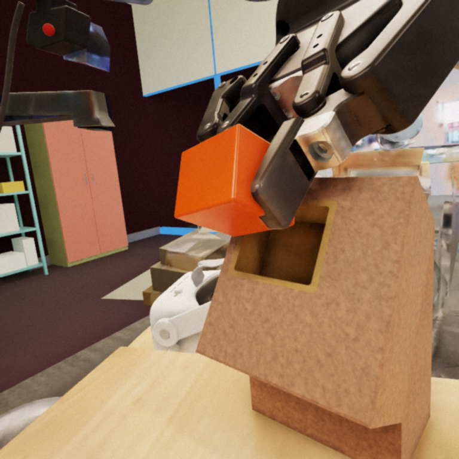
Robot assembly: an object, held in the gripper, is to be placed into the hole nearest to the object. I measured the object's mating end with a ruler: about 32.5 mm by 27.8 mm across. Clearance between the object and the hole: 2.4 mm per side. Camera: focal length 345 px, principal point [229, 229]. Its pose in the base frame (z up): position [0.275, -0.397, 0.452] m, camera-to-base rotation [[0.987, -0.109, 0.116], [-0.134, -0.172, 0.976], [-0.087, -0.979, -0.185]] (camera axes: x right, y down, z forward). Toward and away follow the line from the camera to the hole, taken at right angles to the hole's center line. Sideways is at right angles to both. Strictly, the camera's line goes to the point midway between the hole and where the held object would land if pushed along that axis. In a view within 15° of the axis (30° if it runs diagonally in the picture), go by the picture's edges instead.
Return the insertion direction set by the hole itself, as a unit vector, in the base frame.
[0.62, 0.57, -0.54]

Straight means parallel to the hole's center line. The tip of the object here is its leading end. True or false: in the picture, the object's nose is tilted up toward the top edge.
True

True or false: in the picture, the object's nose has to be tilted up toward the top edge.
False

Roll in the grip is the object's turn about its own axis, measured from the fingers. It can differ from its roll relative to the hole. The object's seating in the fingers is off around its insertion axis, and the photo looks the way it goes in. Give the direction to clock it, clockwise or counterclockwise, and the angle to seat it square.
clockwise, 8.0°

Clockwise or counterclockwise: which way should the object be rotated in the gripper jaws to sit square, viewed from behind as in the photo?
Clockwise

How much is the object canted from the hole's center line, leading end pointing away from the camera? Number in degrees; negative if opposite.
-3.7

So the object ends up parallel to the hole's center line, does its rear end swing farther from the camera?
no

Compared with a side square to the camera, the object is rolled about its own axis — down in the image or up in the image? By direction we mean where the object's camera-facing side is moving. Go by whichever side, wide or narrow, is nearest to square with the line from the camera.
up

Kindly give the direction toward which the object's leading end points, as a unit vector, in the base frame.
[0.76, 0.50, -0.42]

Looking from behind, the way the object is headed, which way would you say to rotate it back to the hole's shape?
Clockwise.

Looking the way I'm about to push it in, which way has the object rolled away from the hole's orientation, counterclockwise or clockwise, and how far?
Counterclockwise, 10.7°.

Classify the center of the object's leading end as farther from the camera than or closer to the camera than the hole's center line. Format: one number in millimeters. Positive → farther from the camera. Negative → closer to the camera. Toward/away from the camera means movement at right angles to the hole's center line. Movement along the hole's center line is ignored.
11.1
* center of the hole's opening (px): [278, 240]
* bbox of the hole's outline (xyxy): [233, 203, 329, 285]
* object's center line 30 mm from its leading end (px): [209, 175]
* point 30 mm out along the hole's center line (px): [238, 211]
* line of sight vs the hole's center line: 35.4°
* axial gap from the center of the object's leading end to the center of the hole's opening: 10.3 mm
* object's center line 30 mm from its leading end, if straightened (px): [221, 164]
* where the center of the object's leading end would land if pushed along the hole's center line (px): [276, 210]
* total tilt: 11.7°
